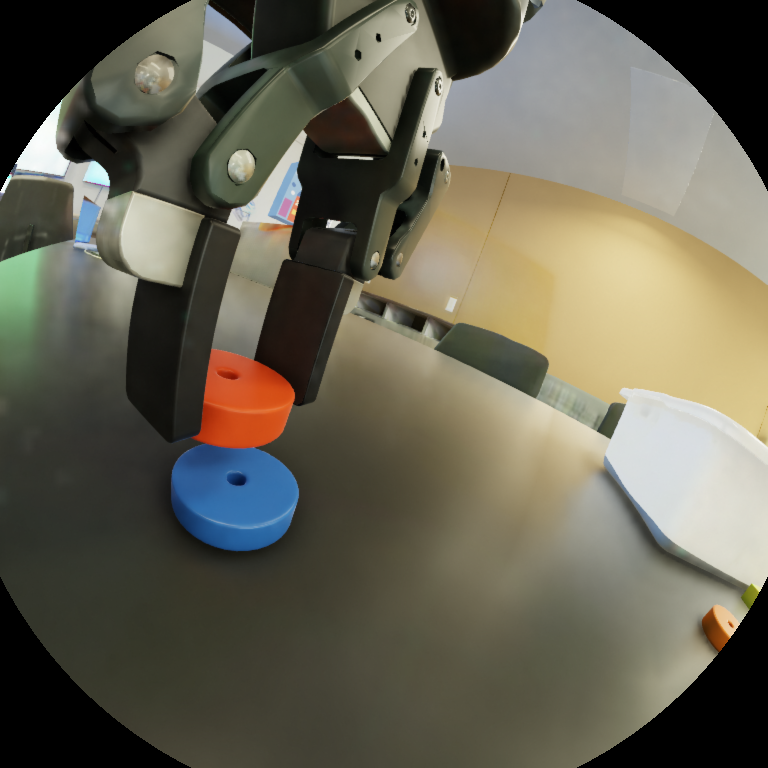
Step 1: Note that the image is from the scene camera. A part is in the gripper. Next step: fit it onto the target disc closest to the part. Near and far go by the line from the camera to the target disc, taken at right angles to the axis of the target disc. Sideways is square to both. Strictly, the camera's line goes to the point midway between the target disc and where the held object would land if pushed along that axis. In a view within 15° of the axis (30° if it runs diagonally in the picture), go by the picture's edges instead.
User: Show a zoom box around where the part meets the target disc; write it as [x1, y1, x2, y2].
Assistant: [110, 320, 370, 580]
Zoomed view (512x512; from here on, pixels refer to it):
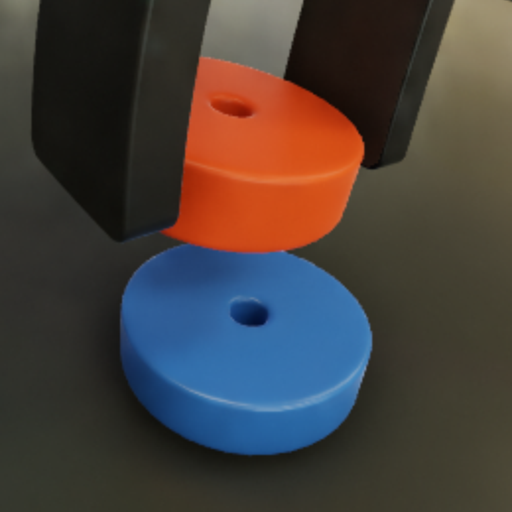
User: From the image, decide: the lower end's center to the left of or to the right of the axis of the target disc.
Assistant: left
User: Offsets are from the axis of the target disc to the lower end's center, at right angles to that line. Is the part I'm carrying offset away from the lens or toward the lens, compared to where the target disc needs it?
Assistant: It's offset away from the lens.
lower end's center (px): (215, 175)
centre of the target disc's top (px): (249, 309)
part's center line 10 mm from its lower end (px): (231, 104)
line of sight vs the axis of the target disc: 51°
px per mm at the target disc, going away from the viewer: 4.7
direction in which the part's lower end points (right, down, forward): [-0.39, 0.89, 0.23]
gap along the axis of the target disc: 15.4 mm
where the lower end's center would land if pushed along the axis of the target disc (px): (200, 271)
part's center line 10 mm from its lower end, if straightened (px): (229, 103)
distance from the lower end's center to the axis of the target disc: 9.8 mm
